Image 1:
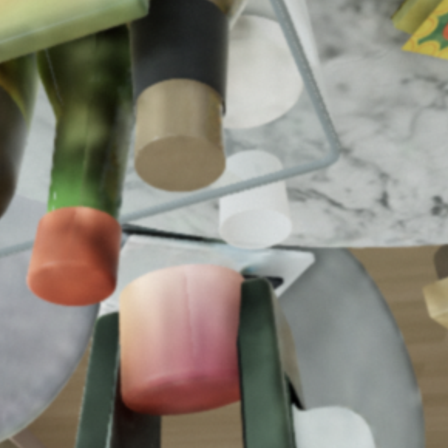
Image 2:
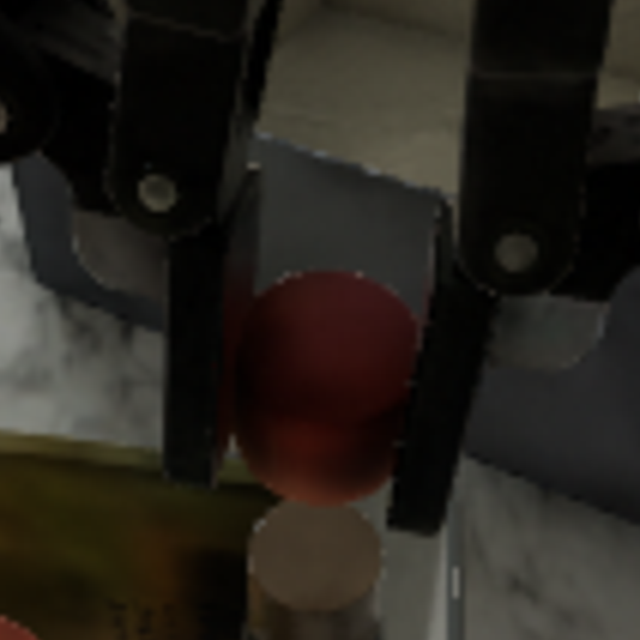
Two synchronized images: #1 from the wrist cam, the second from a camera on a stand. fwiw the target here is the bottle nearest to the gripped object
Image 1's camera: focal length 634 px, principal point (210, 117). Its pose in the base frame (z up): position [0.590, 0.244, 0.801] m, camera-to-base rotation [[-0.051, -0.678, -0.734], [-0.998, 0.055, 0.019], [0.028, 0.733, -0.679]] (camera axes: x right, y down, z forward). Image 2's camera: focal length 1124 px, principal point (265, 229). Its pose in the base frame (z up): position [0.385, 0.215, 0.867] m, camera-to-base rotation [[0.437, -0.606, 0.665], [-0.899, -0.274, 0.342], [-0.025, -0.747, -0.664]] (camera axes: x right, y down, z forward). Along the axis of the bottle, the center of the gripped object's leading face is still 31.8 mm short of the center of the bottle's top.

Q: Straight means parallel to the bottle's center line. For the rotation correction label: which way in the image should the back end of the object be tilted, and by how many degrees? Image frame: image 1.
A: Left, 6.4°
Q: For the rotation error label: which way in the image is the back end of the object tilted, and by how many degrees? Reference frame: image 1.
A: Right, 6.4°
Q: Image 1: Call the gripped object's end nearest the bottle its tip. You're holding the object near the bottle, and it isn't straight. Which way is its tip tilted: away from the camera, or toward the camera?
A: toward
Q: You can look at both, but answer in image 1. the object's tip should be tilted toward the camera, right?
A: no
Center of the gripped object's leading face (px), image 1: (182, 292)
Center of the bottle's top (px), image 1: (180, 165)
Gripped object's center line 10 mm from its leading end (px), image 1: (188, 343)
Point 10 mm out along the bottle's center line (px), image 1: (180, 201)
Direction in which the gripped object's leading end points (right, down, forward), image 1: [-0.14, -0.78, 0.61]
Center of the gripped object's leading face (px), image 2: (321, 424)
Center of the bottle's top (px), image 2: (315, 551)
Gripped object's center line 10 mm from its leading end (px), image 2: (326, 384)
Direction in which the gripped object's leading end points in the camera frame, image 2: [-0.03, 0.66, 0.75]
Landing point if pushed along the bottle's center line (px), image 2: (320, 551)
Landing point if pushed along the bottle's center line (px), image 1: (183, 164)
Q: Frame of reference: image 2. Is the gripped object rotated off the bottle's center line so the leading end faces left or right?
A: Left
